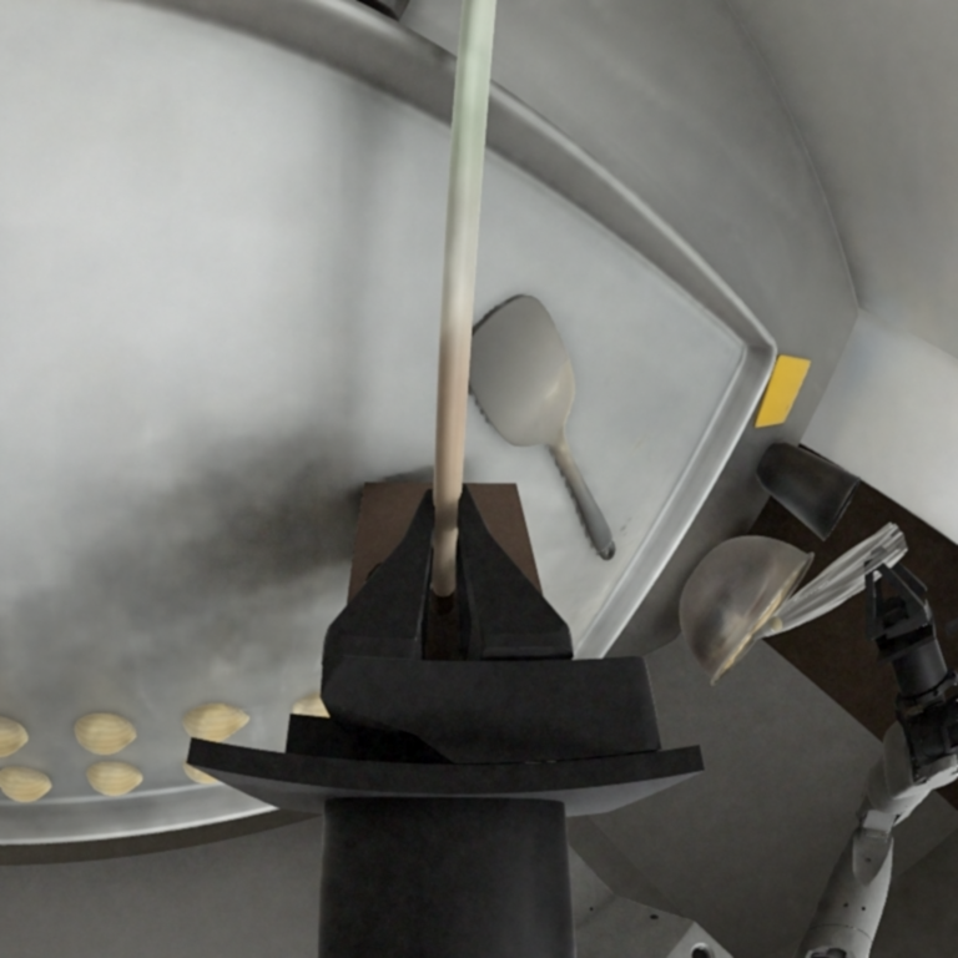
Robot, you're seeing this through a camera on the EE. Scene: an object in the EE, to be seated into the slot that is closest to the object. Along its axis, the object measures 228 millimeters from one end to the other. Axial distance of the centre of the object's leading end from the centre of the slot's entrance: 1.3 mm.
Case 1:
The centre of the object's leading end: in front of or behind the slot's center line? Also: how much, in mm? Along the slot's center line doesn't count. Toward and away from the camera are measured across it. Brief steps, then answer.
Leading end at [443, 584], slot at [444, 587]
Gap along the axis ≈ 1.3 mm
Pushed straight in, it lands at [443, 587]
Its miss has a component of 0.4 px away from the viewer
Scale that way ≈ 2.02 px/mm
Offset = 0.4 / 2.02 = 0.2 mm
=> behind, 0.2 mm

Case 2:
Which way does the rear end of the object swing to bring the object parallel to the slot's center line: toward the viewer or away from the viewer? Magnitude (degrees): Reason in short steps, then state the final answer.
If it were straight, the object would be seen about 42° from end-on
It's seen about 50° from end-on
Its rear end leans 50 - 42 = 8° away from the viewer, so its leading end points toward the viewer
=> toward, 8°

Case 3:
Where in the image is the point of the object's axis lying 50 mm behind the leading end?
[448, 461]

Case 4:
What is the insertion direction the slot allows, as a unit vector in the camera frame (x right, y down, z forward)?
[-0.07, 0.81, 0.58]

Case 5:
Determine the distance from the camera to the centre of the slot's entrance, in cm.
18.3 cm
